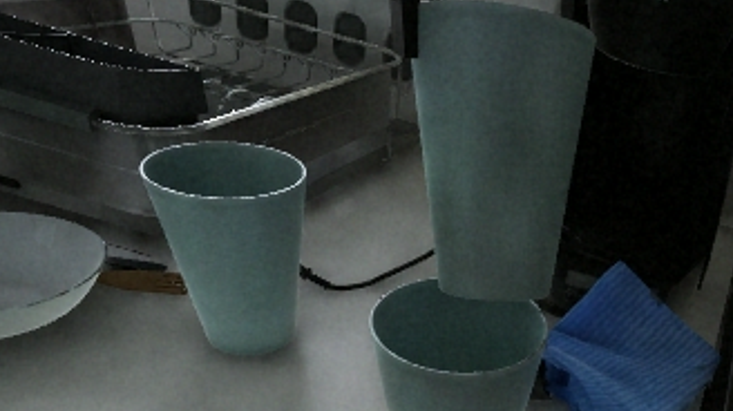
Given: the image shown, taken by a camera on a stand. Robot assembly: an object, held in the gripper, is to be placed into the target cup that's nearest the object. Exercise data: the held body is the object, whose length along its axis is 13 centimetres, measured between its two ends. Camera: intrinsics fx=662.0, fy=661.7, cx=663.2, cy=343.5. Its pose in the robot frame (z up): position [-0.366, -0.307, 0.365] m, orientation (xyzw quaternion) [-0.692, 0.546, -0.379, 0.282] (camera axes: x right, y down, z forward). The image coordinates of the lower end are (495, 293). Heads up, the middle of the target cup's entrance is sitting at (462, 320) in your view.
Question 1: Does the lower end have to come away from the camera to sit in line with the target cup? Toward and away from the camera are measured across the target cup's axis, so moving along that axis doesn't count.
No

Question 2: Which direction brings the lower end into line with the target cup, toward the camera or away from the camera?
Toward

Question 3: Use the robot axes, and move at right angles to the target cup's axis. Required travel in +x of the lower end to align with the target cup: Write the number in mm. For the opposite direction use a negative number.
-12

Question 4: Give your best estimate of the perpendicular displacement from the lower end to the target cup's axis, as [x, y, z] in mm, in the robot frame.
[-12.4, 12.2, 0.0]

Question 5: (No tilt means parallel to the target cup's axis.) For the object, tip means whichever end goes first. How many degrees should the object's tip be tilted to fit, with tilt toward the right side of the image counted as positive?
-3°

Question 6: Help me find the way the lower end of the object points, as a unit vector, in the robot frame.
[-0.37, -0.16, -0.91]

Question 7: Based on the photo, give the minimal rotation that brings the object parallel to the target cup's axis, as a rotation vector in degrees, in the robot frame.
[10, -22, 0]

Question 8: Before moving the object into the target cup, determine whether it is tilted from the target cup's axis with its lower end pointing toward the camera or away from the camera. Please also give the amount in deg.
24 deg toward

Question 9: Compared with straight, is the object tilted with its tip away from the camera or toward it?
It's tilted with its tip toward the camera.

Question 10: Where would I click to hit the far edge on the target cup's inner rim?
(467, 278)

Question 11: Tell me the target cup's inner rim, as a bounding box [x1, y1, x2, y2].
[373, 278, 545, 371]

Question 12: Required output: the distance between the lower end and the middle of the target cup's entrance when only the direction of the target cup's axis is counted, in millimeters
13

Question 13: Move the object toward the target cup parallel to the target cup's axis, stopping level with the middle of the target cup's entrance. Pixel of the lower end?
(493, 314)

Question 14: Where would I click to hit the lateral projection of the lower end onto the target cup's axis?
(464, 299)
